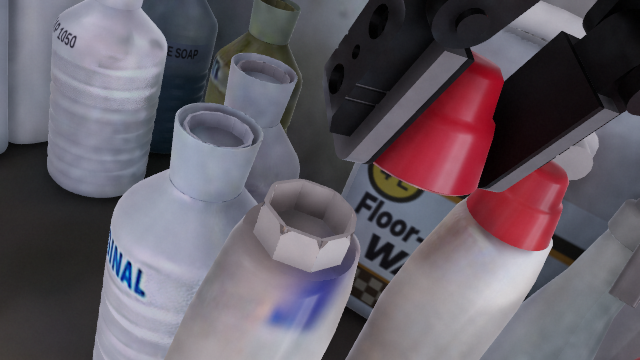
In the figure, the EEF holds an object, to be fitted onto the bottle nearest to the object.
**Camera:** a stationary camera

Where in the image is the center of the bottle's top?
(311, 207)

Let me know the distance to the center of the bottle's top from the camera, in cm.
14.7 cm

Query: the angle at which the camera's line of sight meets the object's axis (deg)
69.6

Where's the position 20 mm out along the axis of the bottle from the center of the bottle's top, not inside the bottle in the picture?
(334, 149)

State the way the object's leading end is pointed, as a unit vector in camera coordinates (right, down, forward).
[-0.36, 0.82, 0.45]

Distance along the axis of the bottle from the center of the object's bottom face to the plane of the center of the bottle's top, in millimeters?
27.8 mm

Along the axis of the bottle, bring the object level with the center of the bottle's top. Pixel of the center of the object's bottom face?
(370, 238)

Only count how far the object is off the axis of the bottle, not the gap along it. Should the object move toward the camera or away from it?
away

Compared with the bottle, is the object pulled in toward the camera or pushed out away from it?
Pulled in

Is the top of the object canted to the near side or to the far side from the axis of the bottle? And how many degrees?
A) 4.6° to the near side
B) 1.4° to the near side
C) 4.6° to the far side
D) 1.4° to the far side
C

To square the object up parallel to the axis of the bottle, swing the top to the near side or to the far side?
Near side

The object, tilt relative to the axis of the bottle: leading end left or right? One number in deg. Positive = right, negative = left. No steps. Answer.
-1.3
